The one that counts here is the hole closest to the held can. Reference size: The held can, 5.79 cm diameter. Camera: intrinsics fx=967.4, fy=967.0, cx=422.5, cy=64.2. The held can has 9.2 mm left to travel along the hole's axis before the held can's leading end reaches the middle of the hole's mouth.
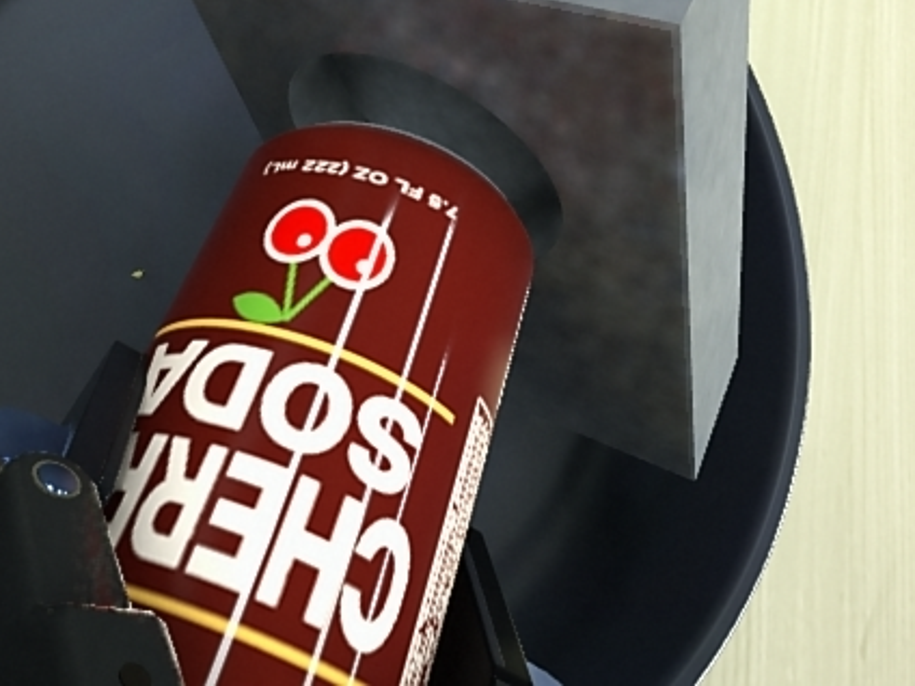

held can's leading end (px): [393, 206]
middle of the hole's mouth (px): [419, 165]
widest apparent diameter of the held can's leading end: 268 px
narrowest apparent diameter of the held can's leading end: 142 px
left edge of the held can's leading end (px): [271, 150]
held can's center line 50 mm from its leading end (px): [296, 456]
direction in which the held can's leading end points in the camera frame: [0.29, -0.71, 0.64]
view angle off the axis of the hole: 62°
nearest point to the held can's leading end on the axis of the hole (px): [396, 201]
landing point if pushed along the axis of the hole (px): [415, 170]

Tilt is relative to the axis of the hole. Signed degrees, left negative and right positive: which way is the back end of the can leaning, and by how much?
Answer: +10°

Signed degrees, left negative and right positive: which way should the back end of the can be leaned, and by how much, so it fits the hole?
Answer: -10°

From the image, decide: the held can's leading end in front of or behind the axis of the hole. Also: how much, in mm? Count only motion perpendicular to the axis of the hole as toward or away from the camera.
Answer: behind, 2.6 mm

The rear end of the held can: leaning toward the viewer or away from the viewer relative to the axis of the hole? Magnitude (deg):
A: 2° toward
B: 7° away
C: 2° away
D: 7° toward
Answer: D

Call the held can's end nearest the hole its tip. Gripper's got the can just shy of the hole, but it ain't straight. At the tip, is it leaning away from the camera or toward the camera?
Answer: Away
